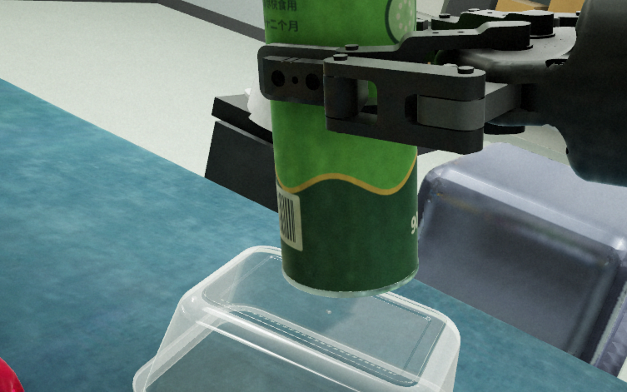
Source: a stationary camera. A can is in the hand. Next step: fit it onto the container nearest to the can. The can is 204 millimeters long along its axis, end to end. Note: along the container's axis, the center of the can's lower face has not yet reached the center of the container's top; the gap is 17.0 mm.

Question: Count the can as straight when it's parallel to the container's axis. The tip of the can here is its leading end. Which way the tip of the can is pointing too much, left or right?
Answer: It points too much to the right.

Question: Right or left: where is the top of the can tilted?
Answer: left

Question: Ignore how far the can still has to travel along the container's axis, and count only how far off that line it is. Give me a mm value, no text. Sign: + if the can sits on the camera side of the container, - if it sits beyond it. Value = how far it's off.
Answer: -15

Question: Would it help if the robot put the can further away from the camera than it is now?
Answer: No
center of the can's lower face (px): (350, 265)
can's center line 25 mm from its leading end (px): (348, 217)
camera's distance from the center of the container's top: 36.0 cm
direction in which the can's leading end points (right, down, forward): [0.06, 0.94, 0.35]
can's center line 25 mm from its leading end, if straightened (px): (363, 219)
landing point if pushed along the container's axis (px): (341, 296)
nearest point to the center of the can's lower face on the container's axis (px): (337, 276)
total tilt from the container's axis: 16 degrees
